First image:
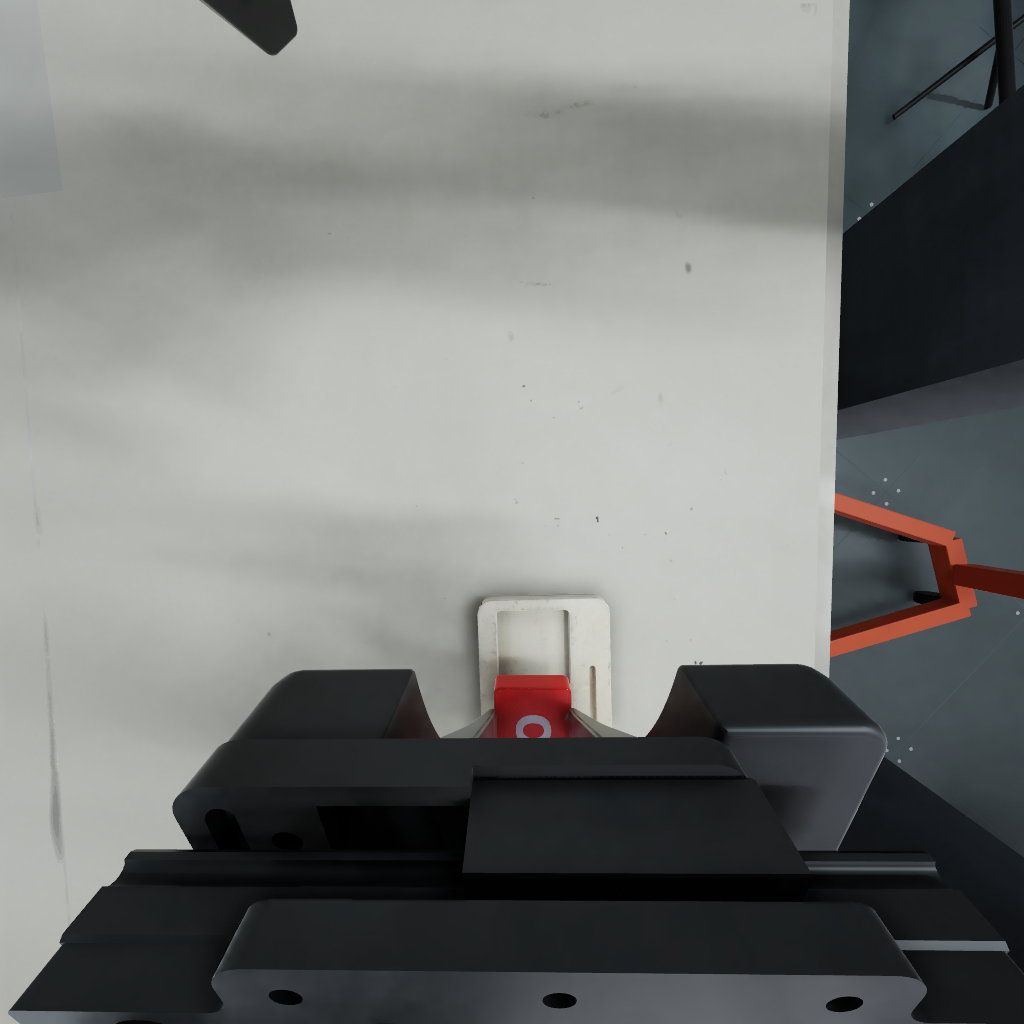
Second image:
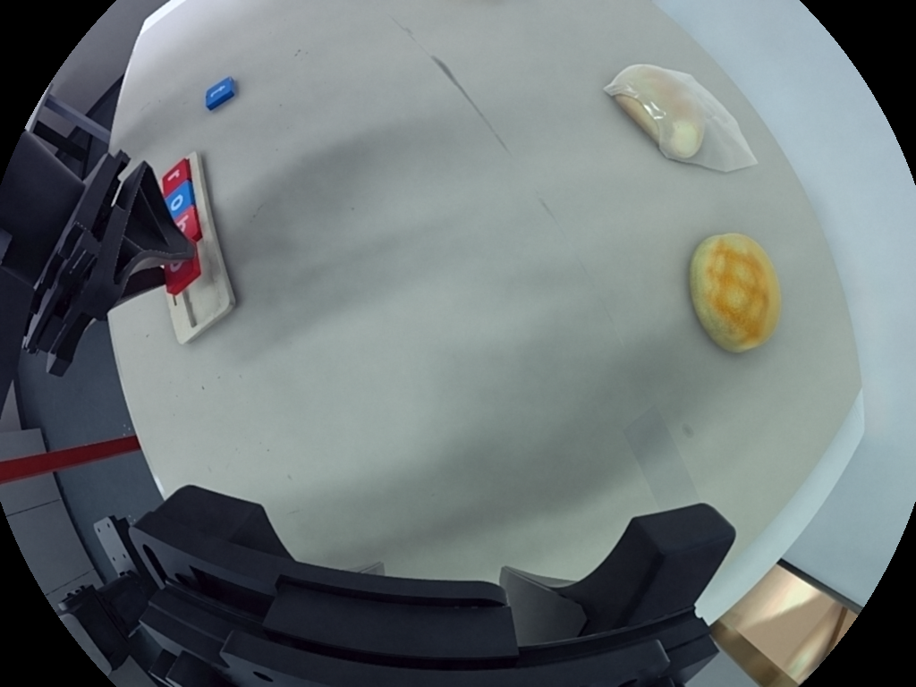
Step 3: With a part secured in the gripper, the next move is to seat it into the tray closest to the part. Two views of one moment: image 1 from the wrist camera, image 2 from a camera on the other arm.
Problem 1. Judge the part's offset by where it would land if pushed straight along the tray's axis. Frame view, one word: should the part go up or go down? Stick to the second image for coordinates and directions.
down

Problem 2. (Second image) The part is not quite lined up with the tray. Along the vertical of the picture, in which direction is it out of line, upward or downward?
Upward

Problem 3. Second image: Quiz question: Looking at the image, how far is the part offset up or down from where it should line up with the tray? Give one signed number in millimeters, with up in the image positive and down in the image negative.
+5 mm

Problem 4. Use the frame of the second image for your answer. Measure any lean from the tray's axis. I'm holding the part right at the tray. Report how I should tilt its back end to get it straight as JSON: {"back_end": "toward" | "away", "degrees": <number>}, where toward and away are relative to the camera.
{"back_end": "toward", "degrees": 4}

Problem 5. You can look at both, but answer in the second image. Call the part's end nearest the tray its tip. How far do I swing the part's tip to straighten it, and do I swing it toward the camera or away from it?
4°, away from the camera

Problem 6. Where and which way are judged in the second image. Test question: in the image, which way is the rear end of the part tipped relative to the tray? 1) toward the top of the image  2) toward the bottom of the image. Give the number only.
1

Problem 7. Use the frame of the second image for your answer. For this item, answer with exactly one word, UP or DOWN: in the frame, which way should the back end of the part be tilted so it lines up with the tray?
DOWN

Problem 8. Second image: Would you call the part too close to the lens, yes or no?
No

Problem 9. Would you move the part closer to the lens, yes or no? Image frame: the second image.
Yes
